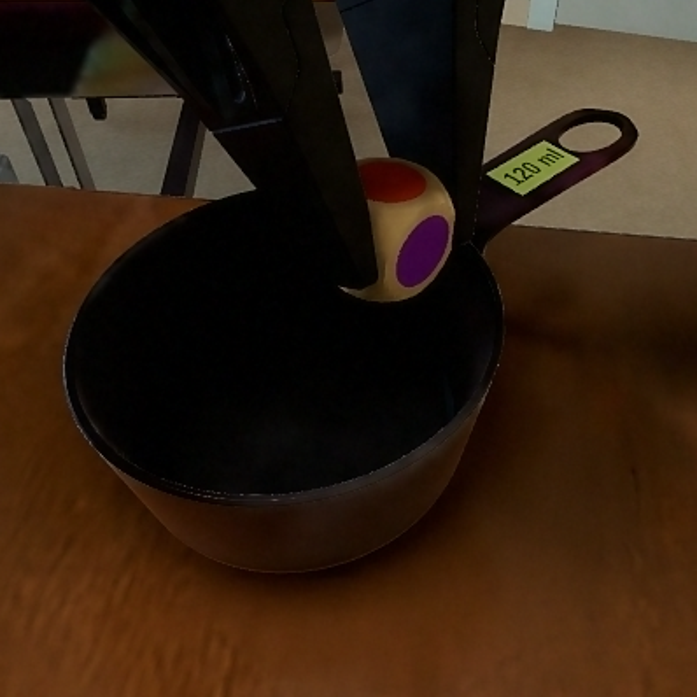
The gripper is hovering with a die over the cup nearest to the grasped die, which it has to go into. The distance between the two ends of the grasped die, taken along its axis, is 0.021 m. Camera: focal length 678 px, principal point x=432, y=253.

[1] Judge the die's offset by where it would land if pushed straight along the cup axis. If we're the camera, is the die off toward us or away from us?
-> away from us

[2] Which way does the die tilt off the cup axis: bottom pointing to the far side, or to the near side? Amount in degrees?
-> near side, 6°

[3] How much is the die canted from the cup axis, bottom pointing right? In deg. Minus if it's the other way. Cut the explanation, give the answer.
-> -3

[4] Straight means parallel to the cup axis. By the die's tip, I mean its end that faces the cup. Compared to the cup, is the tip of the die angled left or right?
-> Left.
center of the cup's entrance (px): x=294, y=307
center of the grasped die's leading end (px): x=380, y=271
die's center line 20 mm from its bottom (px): x=386, y=187
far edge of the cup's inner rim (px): x=295, y=186
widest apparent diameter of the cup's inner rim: 426 px
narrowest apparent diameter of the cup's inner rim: 301 px
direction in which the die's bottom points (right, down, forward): [-0.09, 0.81, 0.58]
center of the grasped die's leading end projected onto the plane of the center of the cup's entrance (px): x=380, y=277
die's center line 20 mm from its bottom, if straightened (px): x=380, y=193
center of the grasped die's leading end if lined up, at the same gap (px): x=293, y=301
